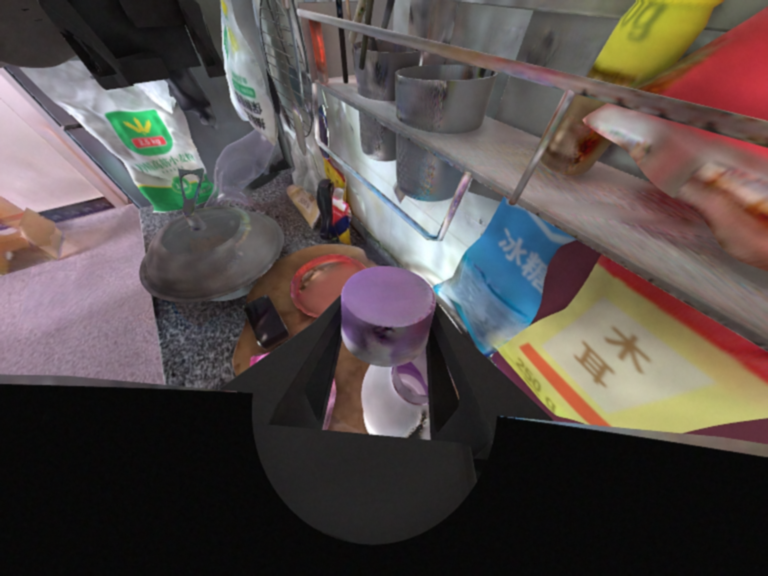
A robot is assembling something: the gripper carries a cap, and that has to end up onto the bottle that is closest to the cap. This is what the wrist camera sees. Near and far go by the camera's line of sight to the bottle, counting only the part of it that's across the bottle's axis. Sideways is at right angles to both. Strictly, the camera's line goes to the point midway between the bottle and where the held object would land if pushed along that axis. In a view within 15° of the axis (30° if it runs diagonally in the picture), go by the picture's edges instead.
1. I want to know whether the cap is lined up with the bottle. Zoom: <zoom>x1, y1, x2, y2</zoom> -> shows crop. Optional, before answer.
<zoom>310, 250, 540, 480</zoom>
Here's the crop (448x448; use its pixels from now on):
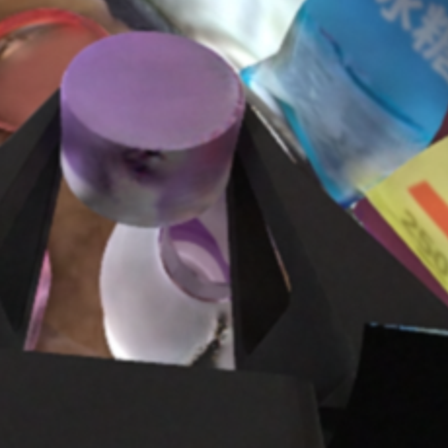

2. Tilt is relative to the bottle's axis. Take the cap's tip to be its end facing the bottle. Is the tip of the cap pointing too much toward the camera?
Yes

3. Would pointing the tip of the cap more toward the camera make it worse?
Yes

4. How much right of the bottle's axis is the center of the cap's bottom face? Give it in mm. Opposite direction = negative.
-31
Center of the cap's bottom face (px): (146, 152)
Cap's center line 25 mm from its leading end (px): (153, 88)
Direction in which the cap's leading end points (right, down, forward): [-0.07, 0.77, 0.63]
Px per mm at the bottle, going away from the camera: 2.6
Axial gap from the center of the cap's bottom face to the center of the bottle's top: 51 mm
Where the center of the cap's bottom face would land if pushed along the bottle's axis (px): (140, 210)
